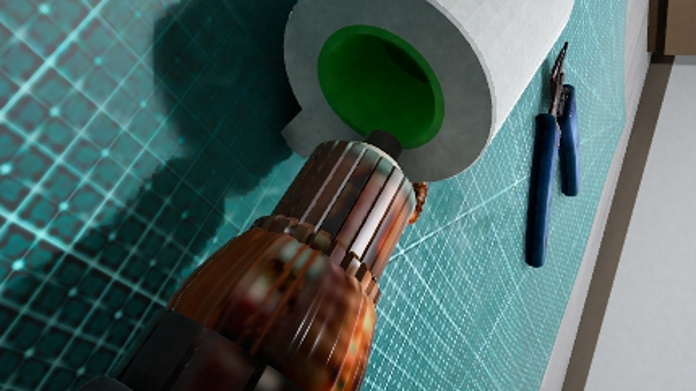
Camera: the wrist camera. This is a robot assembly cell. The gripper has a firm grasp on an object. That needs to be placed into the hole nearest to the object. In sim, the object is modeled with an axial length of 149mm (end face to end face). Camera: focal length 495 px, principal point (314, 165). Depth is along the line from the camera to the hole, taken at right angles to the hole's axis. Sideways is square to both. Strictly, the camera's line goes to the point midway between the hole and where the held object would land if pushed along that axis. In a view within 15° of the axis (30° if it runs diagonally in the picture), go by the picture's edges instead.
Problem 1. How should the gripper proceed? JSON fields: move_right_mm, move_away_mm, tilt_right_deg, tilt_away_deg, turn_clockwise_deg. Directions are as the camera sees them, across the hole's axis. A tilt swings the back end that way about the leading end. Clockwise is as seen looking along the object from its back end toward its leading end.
{"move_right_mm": -6.8, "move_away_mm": -6.5, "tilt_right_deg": -8, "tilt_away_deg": -5, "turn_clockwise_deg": 0}

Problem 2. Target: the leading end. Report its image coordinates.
(385, 141)

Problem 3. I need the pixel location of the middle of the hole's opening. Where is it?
(376, 92)

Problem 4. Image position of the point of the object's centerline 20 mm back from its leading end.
(331, 232)

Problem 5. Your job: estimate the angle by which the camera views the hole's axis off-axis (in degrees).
46

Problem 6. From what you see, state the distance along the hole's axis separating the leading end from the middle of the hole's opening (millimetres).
1

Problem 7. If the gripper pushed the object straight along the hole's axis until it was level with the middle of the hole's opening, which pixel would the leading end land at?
(389, 138)

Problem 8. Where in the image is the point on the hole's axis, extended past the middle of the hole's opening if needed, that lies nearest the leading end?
(373, 96)

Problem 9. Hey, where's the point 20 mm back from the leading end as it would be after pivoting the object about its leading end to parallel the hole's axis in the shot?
(321, 218)
